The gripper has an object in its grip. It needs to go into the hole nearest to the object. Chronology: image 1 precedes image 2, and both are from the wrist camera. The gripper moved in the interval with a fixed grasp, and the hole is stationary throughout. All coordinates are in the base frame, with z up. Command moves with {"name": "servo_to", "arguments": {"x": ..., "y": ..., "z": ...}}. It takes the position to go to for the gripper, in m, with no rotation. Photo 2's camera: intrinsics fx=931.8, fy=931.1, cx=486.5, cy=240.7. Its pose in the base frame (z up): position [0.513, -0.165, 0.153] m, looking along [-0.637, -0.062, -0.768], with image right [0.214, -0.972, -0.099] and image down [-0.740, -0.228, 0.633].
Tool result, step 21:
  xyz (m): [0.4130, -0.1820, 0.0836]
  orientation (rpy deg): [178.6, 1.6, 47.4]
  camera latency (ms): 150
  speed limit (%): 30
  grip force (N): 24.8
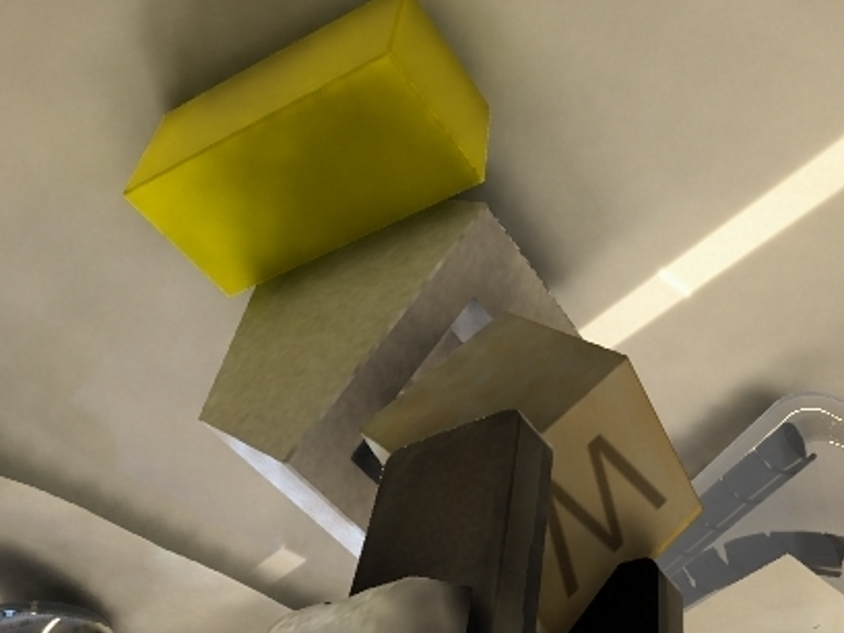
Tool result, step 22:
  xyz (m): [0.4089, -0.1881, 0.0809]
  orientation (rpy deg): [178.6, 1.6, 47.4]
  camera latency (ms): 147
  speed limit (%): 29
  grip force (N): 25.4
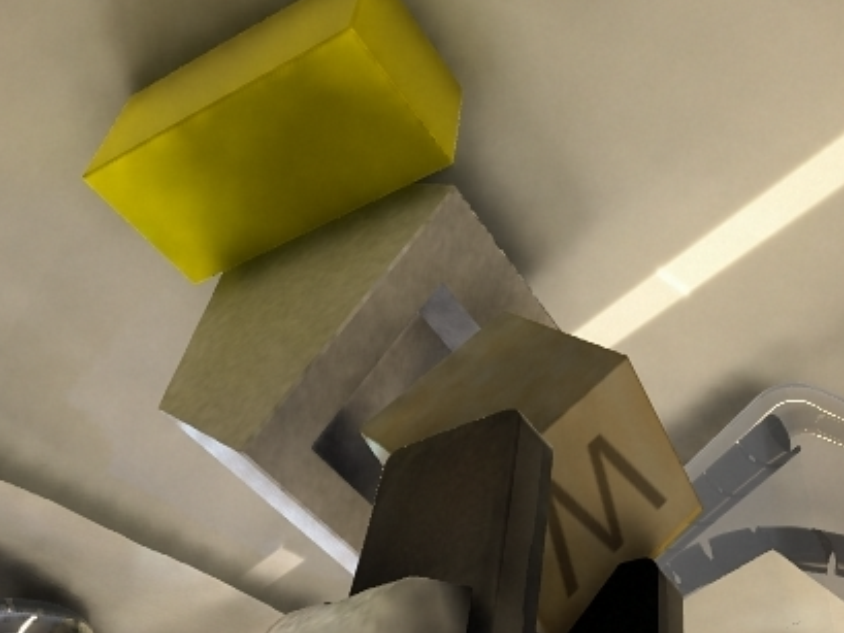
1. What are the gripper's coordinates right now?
[0.4089, -0.1881, 0.0809]

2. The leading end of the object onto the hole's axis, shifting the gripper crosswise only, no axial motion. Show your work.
Now at [0.4089, -0.1881, 0.0809]
Move by [-0.0019, -0.0024, -0.0008]
x: 0.4089 - 0.0019 = 0.4070
y: -0.1881 - 0.0024 = -0.1905
z: 0.0809 - 0.0008 = 0.0801
Answer: {"name": "servo_to", "arguments": {"x": 0.4070, "y": -0.1905, "z": 0.0801}}

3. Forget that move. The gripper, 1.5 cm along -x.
{"name": "servo_to", "arguments": {"x": 0.3939, "y": -0.1881, "z": 0.0809}}

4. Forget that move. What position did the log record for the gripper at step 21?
[0.4130, -0.1820, 0.0836]
